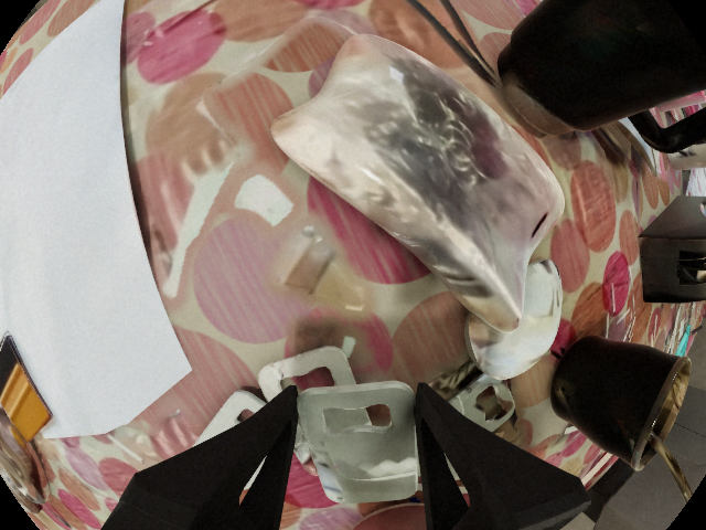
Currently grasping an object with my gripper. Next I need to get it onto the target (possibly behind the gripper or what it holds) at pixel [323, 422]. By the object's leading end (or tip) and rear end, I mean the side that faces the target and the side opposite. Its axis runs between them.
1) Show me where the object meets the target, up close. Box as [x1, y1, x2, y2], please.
[160, 180, 510, 530]
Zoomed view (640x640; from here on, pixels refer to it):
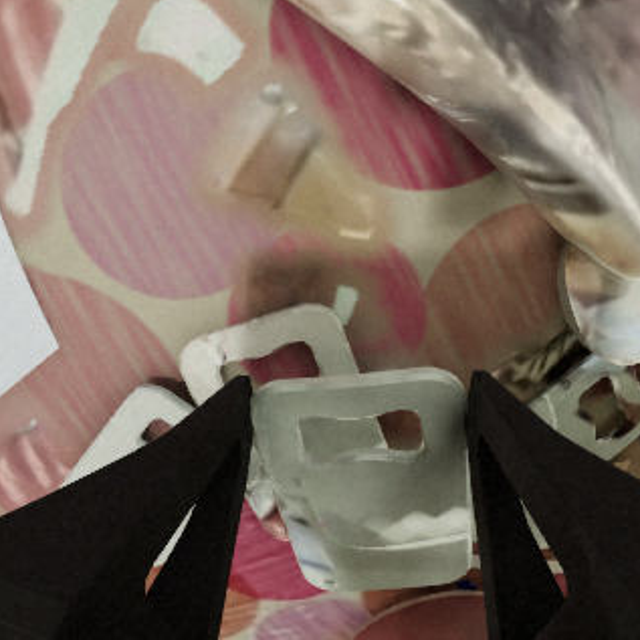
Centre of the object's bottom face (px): (373, 497)
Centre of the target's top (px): (299, 442)
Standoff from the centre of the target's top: 29.4 mm
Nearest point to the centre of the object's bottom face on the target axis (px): (306, 503)
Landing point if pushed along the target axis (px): (356, 439)
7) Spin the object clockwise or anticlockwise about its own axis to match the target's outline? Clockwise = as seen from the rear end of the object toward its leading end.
Anticlockwise
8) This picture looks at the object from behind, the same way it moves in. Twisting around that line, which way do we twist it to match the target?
Counterclockwise.
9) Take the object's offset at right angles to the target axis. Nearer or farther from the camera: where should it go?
nearer
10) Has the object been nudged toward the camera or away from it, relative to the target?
Away from it
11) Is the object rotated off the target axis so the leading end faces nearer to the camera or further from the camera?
Nearer
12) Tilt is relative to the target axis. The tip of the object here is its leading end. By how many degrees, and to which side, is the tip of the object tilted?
12° to the right
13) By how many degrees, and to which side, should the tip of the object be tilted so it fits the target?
12° to the left
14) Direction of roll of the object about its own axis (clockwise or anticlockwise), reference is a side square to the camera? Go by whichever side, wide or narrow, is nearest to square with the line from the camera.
Anticlockwise
